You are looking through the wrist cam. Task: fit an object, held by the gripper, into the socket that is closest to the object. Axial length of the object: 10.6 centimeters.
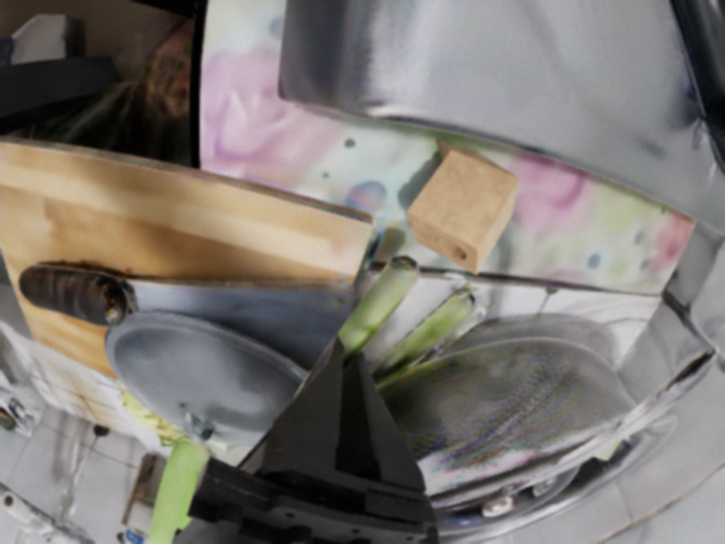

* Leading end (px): (412, 258)
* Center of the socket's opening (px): (450, 248)
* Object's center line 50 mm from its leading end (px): (350, 343)
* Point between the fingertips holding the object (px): (344, 346)
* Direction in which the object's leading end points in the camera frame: [0.57, -0.81, -0.14]
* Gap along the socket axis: 12 mm
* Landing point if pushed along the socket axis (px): (426, 238)
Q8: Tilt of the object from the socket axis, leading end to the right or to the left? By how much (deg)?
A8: Right, 1°
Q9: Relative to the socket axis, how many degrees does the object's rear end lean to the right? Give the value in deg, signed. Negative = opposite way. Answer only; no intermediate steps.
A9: -1
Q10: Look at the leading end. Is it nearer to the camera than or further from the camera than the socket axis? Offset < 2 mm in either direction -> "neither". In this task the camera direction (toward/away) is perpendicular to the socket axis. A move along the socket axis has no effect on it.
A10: Further
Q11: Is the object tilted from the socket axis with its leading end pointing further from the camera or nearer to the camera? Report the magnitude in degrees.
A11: Nearer, 15°
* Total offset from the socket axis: 14 mm
